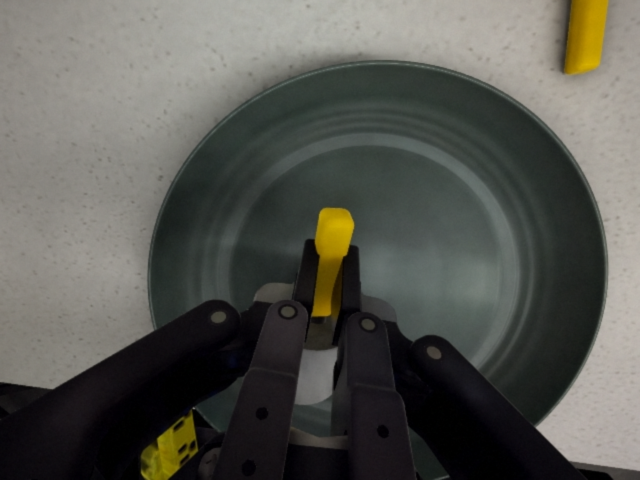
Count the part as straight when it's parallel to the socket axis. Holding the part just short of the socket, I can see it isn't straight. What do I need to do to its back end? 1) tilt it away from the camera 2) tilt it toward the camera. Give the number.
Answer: 1
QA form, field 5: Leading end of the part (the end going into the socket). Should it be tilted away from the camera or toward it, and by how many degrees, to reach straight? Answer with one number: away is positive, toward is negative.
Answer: -4°
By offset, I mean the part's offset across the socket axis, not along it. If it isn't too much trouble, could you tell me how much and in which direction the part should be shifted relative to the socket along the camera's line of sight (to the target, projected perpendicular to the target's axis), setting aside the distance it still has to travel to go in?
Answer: 5 mm away from the camera
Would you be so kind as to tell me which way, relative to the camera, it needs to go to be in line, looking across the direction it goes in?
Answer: Away from the camera
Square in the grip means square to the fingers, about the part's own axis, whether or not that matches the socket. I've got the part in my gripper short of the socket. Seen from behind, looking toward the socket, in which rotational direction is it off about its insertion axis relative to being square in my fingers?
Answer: Counter-clockwise
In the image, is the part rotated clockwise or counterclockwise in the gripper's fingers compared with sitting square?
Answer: counterclockwise
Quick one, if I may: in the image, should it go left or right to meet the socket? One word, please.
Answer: left
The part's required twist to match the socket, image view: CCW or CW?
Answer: CW
